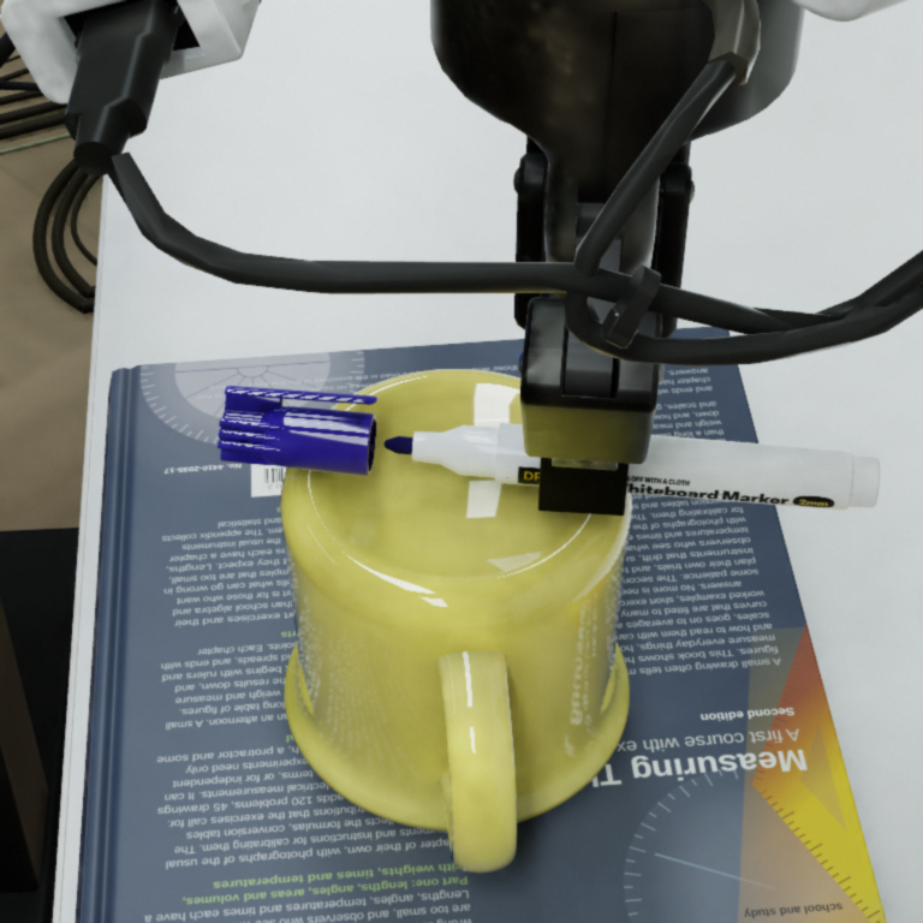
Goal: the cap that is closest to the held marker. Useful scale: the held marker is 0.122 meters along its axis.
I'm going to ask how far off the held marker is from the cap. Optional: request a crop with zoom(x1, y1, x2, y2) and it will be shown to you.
zoom(340, 370, 490, 520)
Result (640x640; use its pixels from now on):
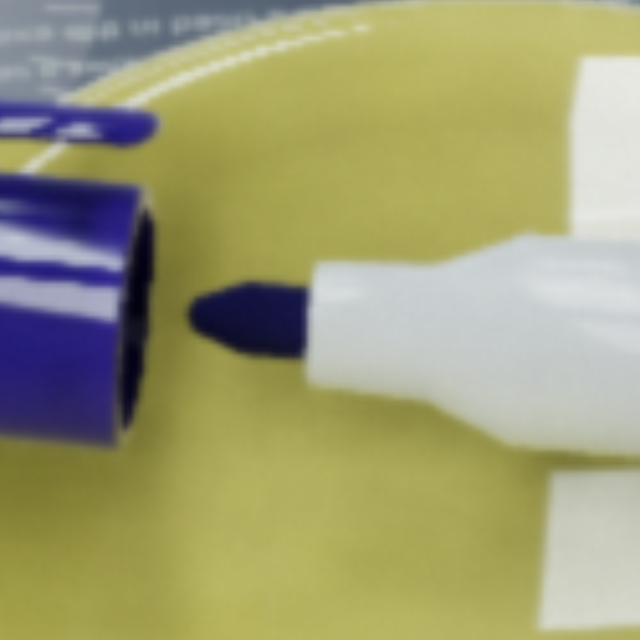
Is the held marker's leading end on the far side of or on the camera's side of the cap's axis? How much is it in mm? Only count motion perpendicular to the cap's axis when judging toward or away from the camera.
Unclear from this view: somewhere between 4.0 mm to the camera's side and 8.0 mm to the far side. A closer look or another angle would help.
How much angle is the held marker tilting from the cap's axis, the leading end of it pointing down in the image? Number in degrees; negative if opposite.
1
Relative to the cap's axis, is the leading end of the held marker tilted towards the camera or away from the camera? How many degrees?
0°
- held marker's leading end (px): [186, 313]
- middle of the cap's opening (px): [135, 319]
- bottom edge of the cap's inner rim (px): [124, 432]
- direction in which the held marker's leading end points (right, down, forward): [-0.99, -0.08, 0.06]
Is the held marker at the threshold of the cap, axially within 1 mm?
no
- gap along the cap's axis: 2.7 mm
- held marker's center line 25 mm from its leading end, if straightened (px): [610, 355]
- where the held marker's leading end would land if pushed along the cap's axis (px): [139, 309]
